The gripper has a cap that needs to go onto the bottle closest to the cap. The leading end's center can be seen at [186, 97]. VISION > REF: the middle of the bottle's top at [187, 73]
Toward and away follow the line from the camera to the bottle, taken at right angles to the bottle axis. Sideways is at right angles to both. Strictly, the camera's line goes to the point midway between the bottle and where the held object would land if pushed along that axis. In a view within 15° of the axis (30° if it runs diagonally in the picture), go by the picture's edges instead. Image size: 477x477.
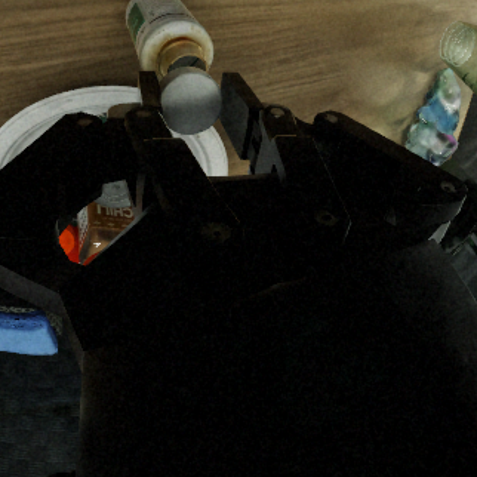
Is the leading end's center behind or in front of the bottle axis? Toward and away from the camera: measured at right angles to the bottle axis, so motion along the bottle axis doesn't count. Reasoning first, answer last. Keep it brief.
Leading end at [186, 97], bottle at [187, 73]
Gap along the axis ≈ 31.7 mm
Pushed straight on, it lands at [170, 65]
Its miss has a component of 15.1 px toward the viewer
Scale that way ≈ 1.71 px/mm
Offset = 15.1 / 1.71 = 8.8 mm
Answer: in front
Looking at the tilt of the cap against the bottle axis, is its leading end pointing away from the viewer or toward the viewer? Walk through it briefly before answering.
Leading end at [186, 97]
10 mm back along its center line: [190, 104]
If it were straight, that would be at [192, 110]
The difference has a component of 5.1 px toward the viewer
At about 1.98 px/mm, that's 5.1 / 1.98 = 2.6 mm
Its back end leans asin(2.6 / 10) = 15° that way, so its leading end points away from the viewer
Answer: away
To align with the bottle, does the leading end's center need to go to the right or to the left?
right
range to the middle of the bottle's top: 20.4 cm
